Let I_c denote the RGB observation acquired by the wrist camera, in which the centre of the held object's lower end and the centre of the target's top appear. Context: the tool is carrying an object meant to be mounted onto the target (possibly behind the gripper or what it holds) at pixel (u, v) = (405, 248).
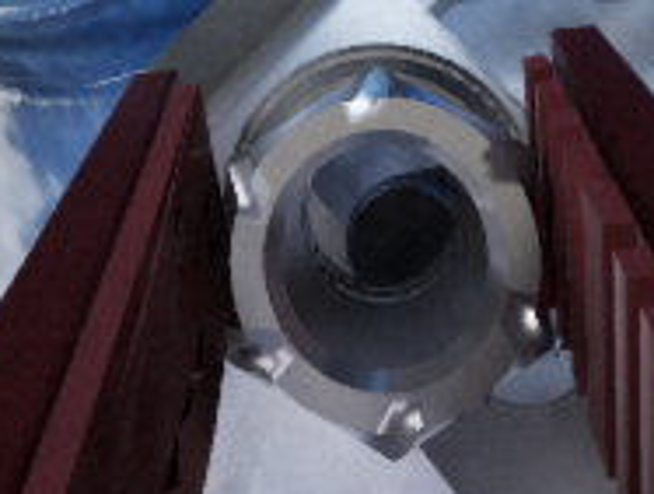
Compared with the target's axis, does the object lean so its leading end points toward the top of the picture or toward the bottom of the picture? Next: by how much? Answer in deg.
Up, 4.8°
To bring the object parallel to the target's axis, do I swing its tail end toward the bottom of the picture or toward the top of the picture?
Up
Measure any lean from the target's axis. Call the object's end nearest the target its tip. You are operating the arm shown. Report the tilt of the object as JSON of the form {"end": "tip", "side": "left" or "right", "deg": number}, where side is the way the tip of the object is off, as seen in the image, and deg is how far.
{"end": "tip", "side": "left", "deg": 10.7}
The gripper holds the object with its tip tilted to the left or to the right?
The tip is tilted to the left.
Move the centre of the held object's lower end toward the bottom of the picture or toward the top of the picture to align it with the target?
Down
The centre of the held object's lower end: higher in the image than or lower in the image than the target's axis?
Higher
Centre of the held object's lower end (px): [381, 202]
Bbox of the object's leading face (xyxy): [227, 44, 538, 376]
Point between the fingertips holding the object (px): [376, 165]
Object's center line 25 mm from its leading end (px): [384, 256]
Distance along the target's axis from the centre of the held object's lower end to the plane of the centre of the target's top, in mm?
Hard to tell from nearly end-on: about 3 to 14 mm. A look from the side would settle it.
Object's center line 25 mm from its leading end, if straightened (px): [320, 224]
